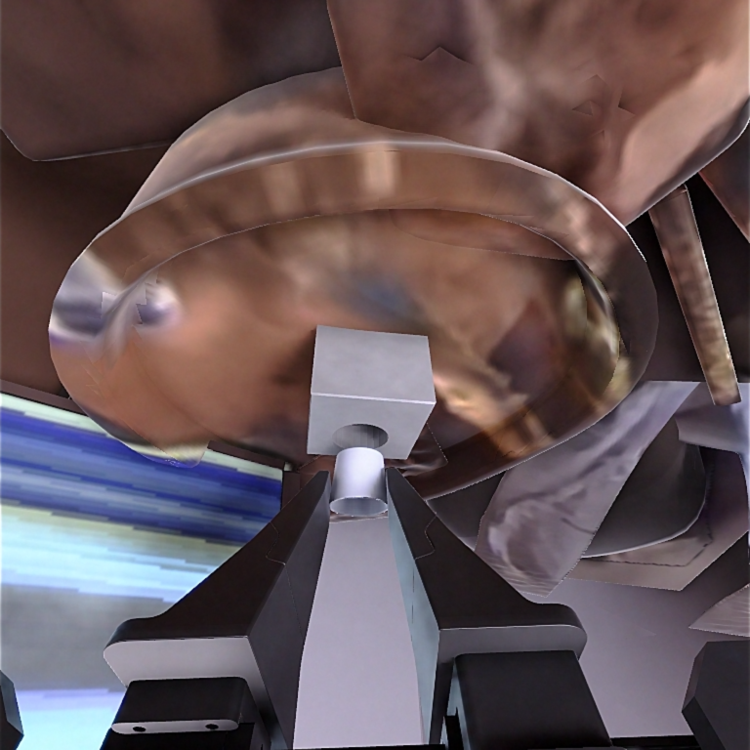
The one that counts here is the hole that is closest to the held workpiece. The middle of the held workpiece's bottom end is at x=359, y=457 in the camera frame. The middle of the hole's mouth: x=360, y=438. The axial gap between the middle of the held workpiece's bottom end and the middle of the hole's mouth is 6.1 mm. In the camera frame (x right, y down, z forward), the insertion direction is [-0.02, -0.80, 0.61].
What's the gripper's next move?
Shift the held workpiece 4.1 mm toward the camera. Then guide it straight in.
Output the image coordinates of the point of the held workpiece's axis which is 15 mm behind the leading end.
x=359, y=495
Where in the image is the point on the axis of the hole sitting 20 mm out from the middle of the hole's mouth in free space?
x=360, y=487
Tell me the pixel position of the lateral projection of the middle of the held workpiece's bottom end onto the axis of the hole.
x=360, y=452
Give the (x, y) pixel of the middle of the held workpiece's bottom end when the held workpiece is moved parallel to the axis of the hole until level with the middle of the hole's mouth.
x=360, y=443
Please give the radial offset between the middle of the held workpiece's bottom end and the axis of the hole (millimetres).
4.2 mm
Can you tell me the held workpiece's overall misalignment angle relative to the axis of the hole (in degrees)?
1°
